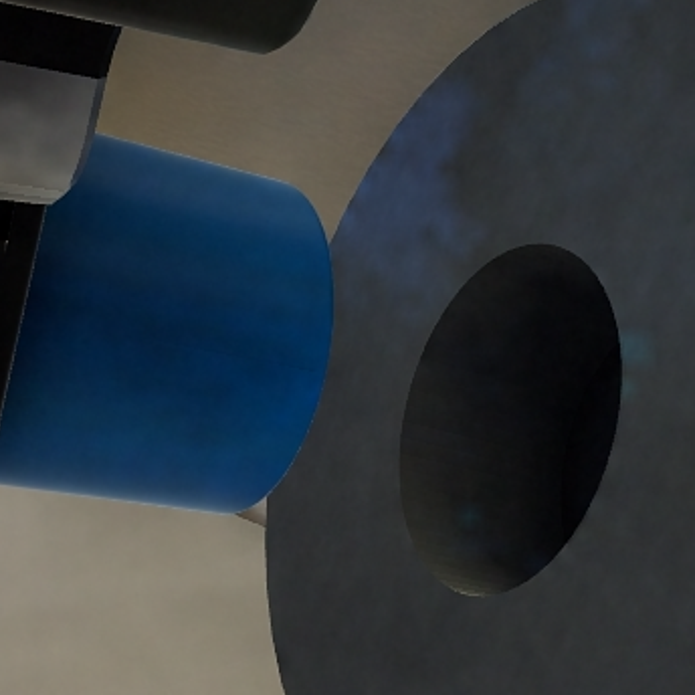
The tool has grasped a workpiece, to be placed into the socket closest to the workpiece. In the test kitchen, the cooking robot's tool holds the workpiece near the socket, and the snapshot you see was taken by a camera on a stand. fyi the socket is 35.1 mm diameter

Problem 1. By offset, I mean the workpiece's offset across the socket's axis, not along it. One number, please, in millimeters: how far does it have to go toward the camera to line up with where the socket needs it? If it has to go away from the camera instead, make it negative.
-1.5 mm
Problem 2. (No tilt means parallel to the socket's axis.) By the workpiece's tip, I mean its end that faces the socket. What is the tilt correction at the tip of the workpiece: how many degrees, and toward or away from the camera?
2° away from the camera
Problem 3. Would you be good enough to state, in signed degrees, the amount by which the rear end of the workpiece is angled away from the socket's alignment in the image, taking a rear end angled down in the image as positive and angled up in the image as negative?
+4°
